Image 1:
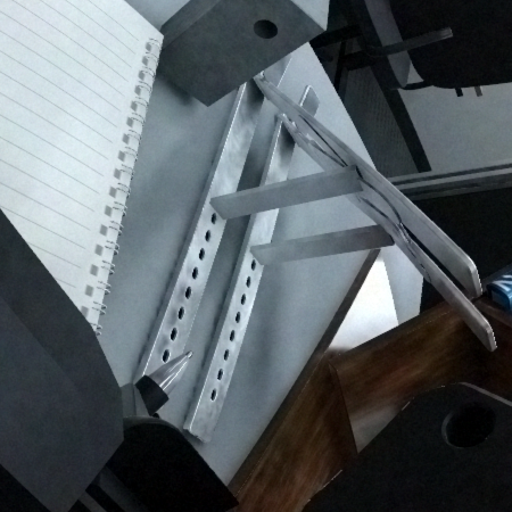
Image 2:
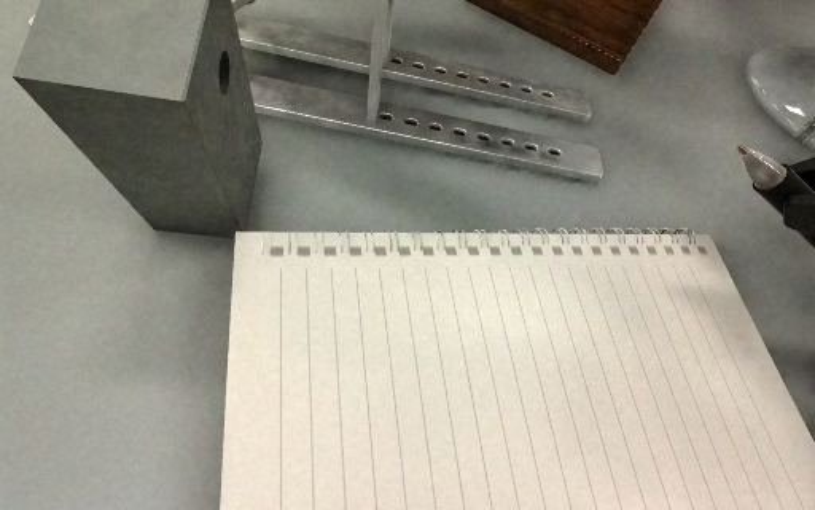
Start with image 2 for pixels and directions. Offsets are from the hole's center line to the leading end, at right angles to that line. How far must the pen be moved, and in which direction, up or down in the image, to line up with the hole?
2.3 mm down
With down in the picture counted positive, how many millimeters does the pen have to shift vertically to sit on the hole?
2.3 mm
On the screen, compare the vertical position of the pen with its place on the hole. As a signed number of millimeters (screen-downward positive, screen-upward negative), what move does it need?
+2.3 mm
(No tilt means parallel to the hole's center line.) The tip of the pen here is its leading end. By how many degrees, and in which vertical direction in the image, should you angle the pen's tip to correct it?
28° down
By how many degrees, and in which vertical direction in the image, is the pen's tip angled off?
28° up
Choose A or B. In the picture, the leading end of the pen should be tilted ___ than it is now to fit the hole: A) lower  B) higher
A
